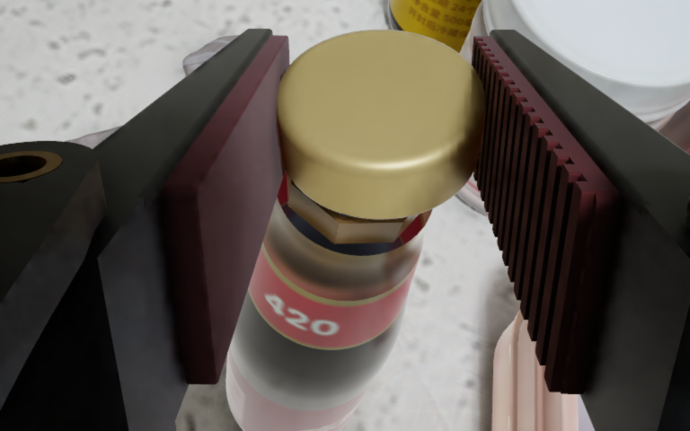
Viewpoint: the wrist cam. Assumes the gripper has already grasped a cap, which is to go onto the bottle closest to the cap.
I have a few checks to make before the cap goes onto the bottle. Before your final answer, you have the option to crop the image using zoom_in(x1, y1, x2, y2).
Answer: zoom_in(180, 0, 500, 320)
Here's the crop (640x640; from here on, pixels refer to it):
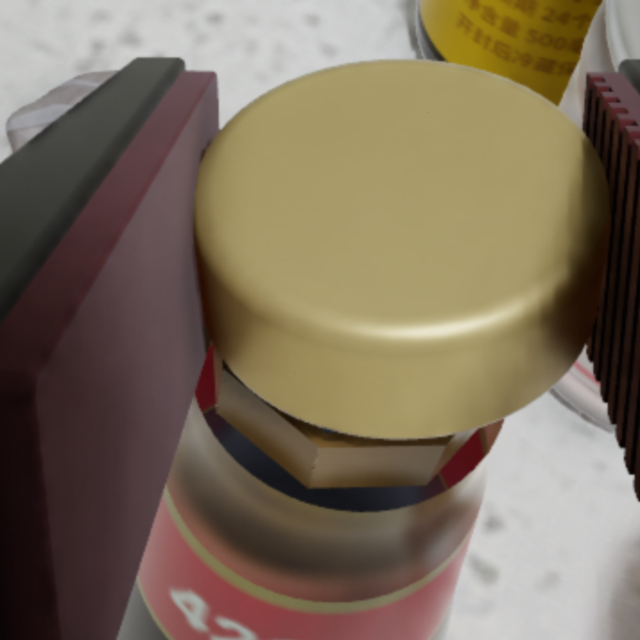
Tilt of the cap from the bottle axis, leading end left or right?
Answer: Right
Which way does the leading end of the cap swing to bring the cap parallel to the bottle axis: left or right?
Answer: Left
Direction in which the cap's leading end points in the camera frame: [0.02, 0.63, 0.78]
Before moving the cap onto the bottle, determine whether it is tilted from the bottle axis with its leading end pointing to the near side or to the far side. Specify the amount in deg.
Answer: Near side, 9.3°
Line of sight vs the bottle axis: 33.0°
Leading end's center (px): (398, 288)
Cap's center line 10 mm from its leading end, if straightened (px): (421, 219)
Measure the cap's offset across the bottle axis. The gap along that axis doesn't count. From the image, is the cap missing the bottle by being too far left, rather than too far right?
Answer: No
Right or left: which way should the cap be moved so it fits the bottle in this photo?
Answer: left
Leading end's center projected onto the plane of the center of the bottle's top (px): (388, 317)
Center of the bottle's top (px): (367, 313)
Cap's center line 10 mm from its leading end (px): (400, 198)
